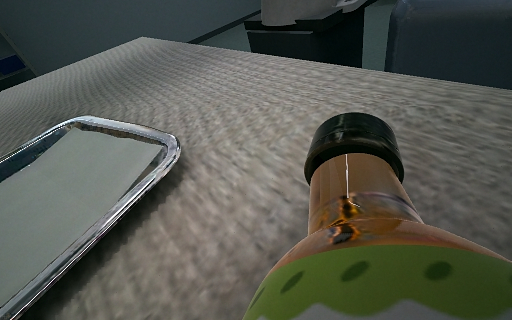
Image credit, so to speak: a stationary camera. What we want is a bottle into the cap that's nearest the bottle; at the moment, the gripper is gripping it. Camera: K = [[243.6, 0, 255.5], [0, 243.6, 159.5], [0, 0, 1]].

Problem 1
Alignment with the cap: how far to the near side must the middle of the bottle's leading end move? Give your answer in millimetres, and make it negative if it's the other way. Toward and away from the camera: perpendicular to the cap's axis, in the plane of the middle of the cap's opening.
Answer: -0.2

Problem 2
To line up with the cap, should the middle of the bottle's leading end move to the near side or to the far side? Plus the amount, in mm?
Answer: Far side, 0.2 mm

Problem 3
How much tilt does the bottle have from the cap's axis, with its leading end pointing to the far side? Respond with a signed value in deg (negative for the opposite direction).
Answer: 1.8
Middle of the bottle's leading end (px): (350, 183)
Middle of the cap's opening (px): (350, 177)
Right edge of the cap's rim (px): (398, 179)
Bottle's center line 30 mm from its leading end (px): (371, 274)
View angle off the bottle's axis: 46.5°
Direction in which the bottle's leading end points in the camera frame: [0.13, -0.64, 0.75]
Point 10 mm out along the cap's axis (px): (349, 200)
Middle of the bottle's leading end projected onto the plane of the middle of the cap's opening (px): (351, 176)
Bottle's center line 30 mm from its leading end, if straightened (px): (348, 274)
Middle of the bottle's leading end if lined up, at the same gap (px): (350, 184)
